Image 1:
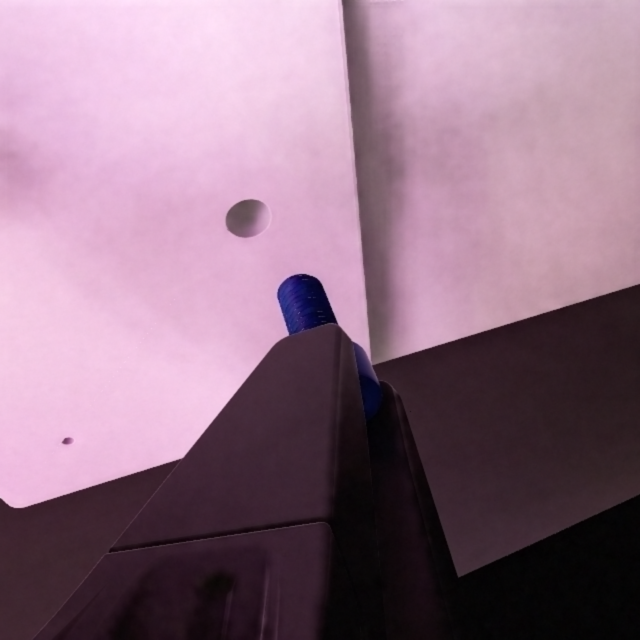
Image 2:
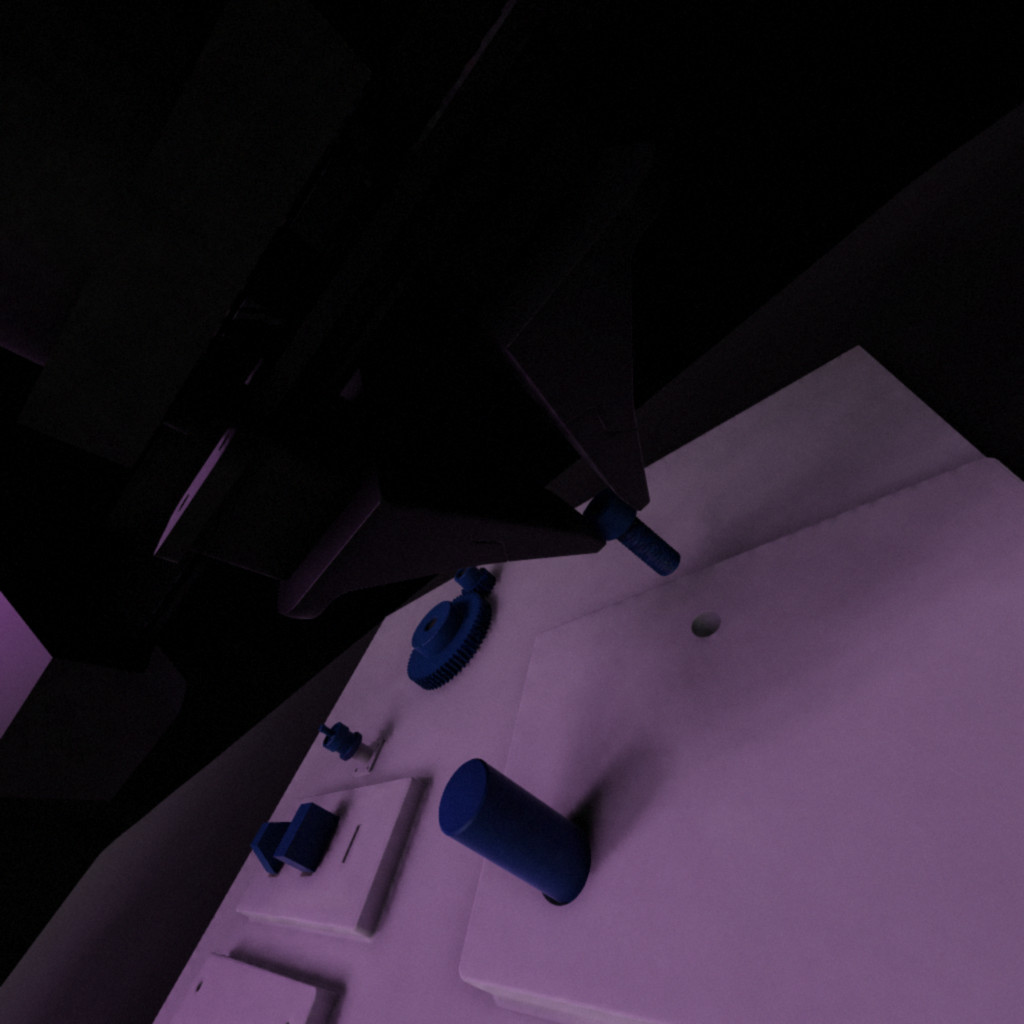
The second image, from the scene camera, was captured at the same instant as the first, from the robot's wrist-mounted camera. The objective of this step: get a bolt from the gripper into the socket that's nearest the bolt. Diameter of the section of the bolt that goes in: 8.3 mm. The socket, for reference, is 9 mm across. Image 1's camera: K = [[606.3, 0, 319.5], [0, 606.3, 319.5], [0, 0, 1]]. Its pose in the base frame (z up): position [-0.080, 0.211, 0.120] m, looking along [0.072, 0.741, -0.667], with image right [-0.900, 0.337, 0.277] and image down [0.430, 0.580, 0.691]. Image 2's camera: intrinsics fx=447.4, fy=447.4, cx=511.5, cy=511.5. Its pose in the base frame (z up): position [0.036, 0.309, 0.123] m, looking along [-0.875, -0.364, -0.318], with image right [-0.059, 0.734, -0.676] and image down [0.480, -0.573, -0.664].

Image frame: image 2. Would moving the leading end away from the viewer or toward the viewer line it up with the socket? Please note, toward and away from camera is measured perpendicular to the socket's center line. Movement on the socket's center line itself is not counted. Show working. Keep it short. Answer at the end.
Image 2: leading end at [668, 563], socket at [705, 623]
Image 1: leading end at [299, 291], socket at [248, 219]
Let g be the gap along the axis, d the offset away from image 2's camera, and s the offset to the right in image 2
s ≈ 3.7 mm
In image 2 it looks 17.9 mm out along the axis: 0.72 g + 0.69 d - 0.01 s = 17.9
In image 1 it looks 4.5 mm across the axis (right is positive): 0.92 d + 0.38 s = 4.5
Solving: g = 21.7 mm, d = 3.4 mm
Final answer: toward
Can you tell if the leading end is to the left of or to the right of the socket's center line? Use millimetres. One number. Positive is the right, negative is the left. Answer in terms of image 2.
3.7
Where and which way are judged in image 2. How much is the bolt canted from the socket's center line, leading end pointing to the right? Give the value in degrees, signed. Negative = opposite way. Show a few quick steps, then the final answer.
Leading end at [668, 563]
20 mm back along its center line: [619, 523]
If it were straight, that would be at [627, 517]
The difference has a component of 9.4 px to the left
At about 3.74 px/mm, that's 9.4 / 3.74 = 2.5 mm
Its tail end leans asin(2.5 / 20) = 7° that way, so its leading end points to the right
Final answer: 7
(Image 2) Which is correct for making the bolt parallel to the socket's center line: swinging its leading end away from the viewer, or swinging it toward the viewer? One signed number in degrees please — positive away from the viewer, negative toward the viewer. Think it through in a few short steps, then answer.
If it were straight, the bolt would be seen about 54° from end-on
It's seen about 56° from end-on
Its tail end leans 56 - 54 = 2° away from the viewer, so its leading end points toward the viewer
Final answer: 2
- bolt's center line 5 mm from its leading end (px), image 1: [305, 308]
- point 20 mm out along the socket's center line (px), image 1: [271, 284]
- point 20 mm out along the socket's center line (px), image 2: [667, 581]
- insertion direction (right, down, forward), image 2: [0.68, 0.66, 0.32]
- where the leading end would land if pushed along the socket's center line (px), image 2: [709, 609]
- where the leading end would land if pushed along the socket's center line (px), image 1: [272, 220]
